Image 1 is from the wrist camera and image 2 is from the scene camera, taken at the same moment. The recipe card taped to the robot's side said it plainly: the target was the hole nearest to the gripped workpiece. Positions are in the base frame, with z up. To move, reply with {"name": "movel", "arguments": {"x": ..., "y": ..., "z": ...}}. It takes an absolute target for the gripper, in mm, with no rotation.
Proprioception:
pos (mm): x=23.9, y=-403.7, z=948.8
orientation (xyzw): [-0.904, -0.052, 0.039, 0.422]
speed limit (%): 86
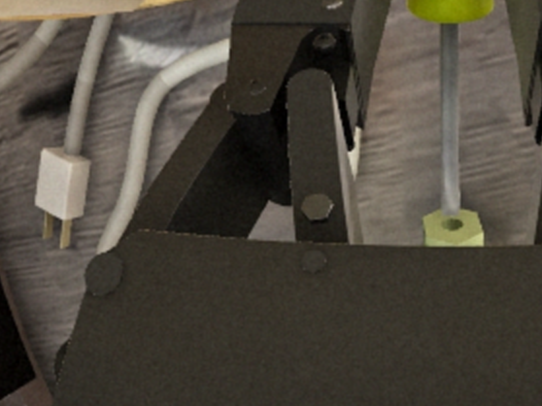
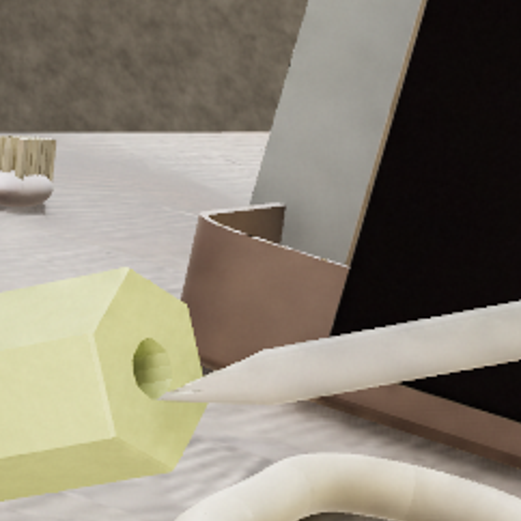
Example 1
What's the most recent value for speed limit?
86%
